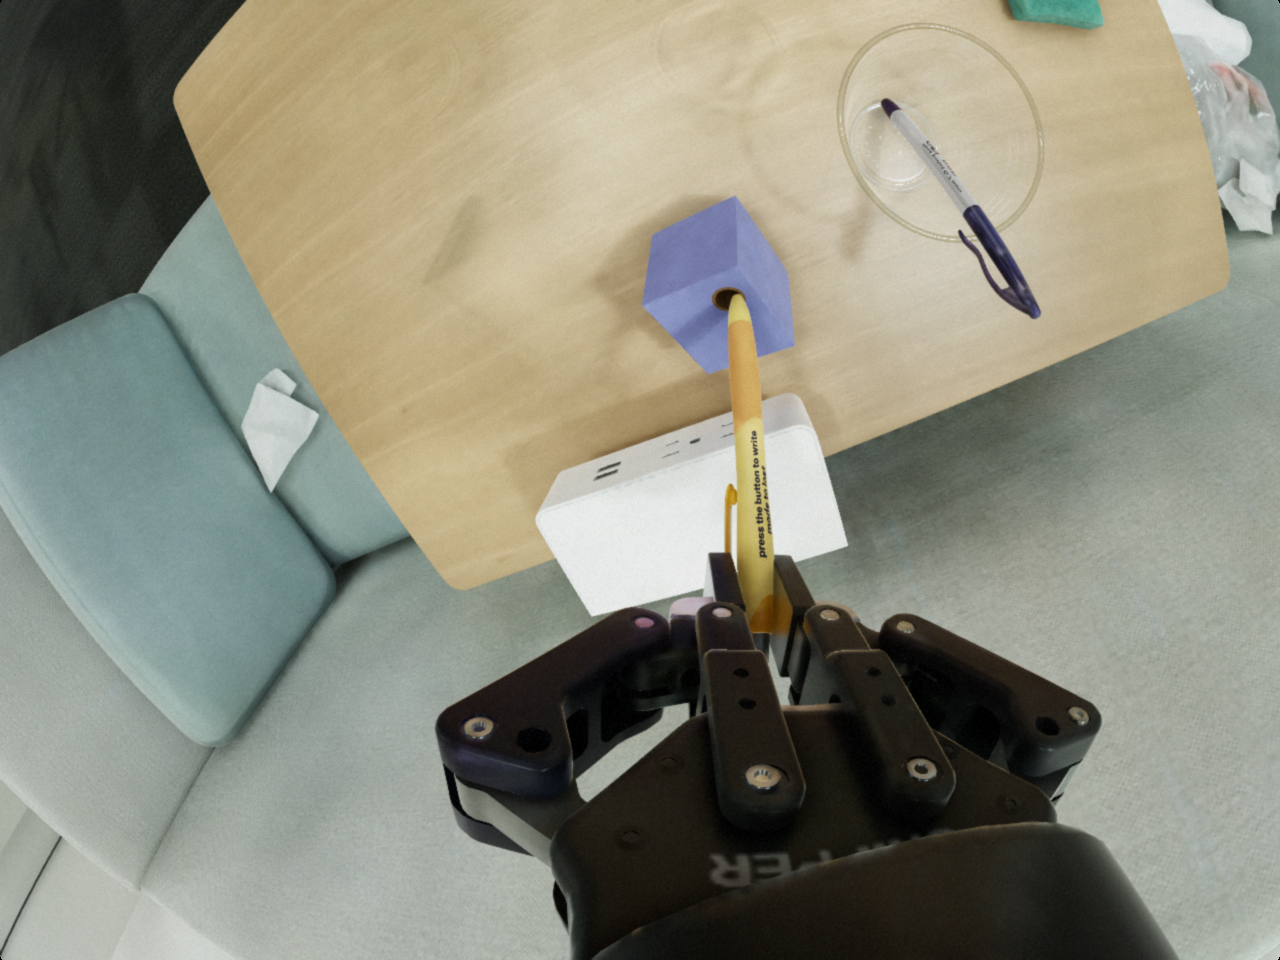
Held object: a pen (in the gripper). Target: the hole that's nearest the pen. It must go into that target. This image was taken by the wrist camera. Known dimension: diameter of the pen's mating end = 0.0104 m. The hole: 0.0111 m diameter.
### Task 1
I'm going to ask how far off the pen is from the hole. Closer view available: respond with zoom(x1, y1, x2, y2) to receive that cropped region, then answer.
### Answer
zoom(650, 260, 780, 390)
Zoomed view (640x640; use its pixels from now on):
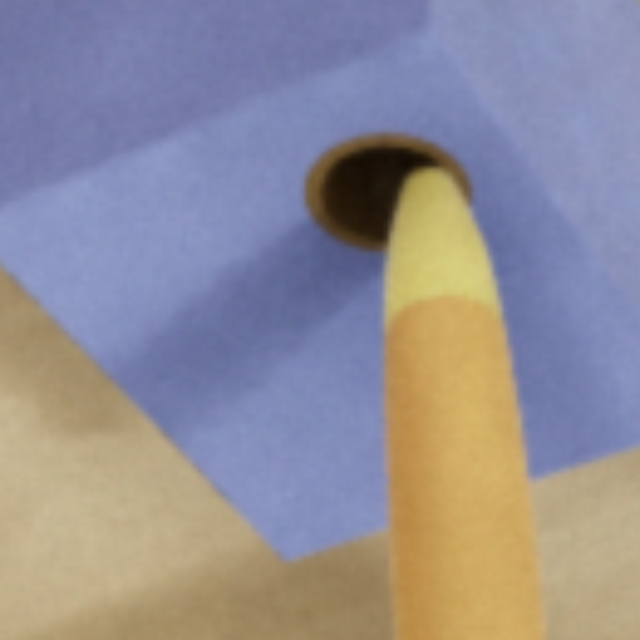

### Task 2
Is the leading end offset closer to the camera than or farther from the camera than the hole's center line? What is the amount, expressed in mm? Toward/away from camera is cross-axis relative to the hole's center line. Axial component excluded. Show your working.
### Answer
Leading end at [429, 182], hole at [387, 194]
Gap along the axis ≈ 1.5 mm
Pushed straight in, it lands at [429, 169]
Its miss has a component of 24.9 px closer to the camera
Scale that way ≈ 8.74 px/mm
Offset = 24.9 / 8.74 = 2.8 mm
Answer: 2.8 mm closer

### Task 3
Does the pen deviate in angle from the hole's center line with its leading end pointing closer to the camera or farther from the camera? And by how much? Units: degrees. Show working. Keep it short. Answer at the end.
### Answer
If it were straight, the pen would be seen about 44° from end-on
It's seen about 47° from end-on
Its back end leans 47 - 44 = 3° farther from the camera, so its leading end points closer to the camera
Answer: 3 deg closer

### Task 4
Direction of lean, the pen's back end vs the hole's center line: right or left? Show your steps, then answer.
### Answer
Leading end at [429, 182]
30 mm back along its center line: [456, 475]
If it were straight, that would be at [430, 461]
The difference has a component of 26.0 px right
At about 13.46 px/mm, that's 26.0 / 13.46 = 1.9 mm
Its back end leans asin(1.9 / 30) = 4° that way, so its leading end points left
Answer: right
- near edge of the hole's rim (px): [387, 145]
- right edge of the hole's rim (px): [455, 195]
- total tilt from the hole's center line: 5 deg
